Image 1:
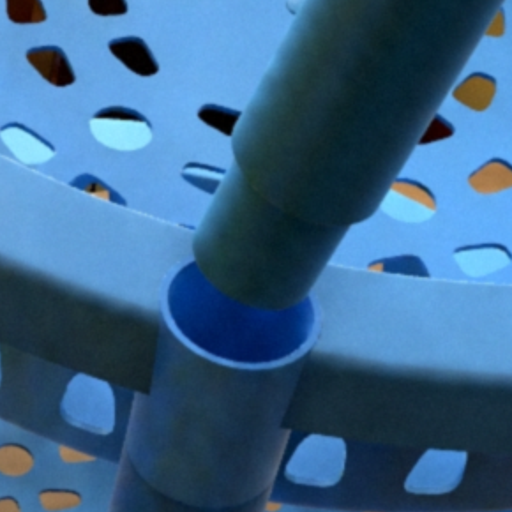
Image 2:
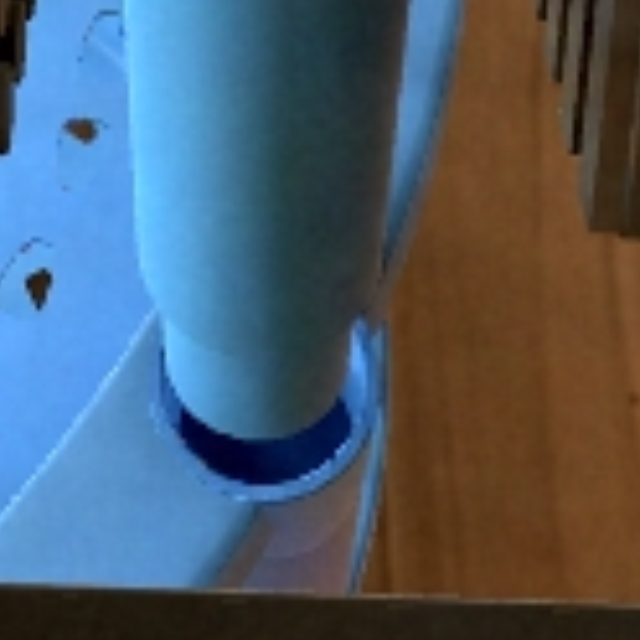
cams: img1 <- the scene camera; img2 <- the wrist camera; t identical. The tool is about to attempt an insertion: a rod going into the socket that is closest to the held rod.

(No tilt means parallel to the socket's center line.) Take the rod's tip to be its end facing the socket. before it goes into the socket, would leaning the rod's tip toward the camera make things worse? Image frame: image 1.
yes
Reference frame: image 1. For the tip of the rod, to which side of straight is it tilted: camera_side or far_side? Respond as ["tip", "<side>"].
["tip", "camera_side"]
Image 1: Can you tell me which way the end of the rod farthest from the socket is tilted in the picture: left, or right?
Right
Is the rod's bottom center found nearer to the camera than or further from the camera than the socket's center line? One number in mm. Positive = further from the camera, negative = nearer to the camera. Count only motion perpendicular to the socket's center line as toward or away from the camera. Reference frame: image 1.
0
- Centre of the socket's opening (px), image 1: (241, 307)
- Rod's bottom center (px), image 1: (250, 264)
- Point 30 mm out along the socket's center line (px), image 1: (284, 146)
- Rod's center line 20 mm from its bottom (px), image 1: (311, 157)
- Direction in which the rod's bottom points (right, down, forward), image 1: [-0.41, 0.68, 0.61]
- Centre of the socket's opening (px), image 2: (262, 375)
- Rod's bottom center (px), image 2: (257, 353)
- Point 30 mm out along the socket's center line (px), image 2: (258, 276)
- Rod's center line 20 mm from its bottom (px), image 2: (260, 235)
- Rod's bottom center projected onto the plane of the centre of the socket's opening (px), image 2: (258, 376)
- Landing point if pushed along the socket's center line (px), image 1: (239, 305)
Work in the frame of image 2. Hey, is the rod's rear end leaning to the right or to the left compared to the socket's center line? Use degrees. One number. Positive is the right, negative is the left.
1.9
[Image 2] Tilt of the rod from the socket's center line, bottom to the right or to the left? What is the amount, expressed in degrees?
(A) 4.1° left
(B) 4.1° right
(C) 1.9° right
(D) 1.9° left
D
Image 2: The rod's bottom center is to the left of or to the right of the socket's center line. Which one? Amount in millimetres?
0 mm
